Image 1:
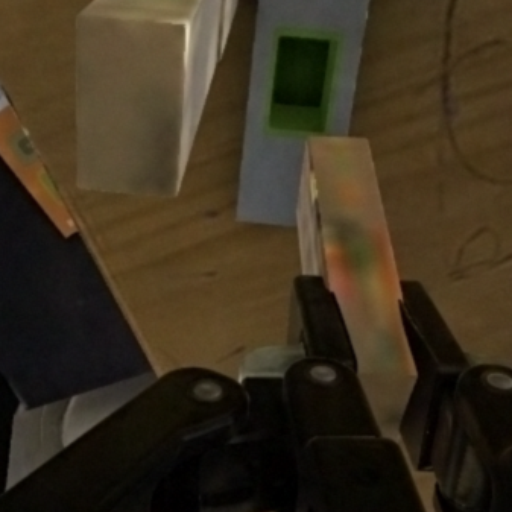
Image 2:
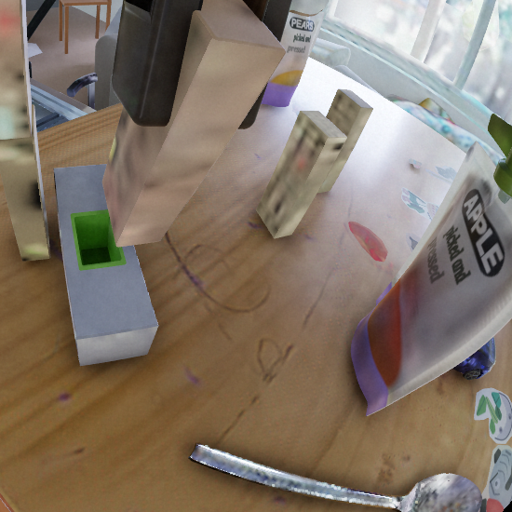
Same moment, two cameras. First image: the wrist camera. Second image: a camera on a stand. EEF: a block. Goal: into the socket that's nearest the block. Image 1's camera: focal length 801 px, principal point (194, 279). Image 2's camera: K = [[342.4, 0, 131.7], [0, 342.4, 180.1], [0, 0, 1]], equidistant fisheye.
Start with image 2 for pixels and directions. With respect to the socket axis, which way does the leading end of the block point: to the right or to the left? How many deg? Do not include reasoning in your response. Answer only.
8° left
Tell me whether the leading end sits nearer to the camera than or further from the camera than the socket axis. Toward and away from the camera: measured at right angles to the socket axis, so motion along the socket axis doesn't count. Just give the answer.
Nearer
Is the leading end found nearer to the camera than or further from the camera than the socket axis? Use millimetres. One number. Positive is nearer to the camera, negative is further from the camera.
+12
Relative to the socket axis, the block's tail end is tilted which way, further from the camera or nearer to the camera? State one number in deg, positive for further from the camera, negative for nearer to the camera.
-14
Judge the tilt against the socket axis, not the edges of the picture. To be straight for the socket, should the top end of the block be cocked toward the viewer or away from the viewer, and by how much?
Away from the viewer, 14°
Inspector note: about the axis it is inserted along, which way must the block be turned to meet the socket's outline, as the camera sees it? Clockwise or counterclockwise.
clockwise
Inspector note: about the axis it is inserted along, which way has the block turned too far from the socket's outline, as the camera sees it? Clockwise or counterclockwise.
counterclockwise
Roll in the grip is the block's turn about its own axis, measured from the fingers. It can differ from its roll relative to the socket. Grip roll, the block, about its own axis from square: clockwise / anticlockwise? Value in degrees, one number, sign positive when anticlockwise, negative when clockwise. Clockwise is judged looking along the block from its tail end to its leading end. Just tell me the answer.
+2
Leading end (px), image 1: (330, 176)
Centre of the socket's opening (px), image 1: (302, 85)
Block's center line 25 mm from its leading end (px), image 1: (339, 241)
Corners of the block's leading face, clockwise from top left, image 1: (306, 134), (367, 136), (352, 215), (296, 213)
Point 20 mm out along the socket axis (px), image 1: (304, 106)
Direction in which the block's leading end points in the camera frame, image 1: [0.04, -0.70, 0.71]
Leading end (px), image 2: (130, 210)
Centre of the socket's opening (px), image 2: (96, 237)
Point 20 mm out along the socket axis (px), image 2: (97, 204)
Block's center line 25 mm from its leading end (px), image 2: (149, 168)
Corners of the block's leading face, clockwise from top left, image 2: (101, 181), (142, 178), (160, 241), (116, 248)
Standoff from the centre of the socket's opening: 31 mm
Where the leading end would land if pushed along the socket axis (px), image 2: (123, 262)
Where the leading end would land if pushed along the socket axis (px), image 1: (324, 137)
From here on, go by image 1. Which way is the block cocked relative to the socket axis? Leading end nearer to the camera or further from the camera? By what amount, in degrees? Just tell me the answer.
16° nearer
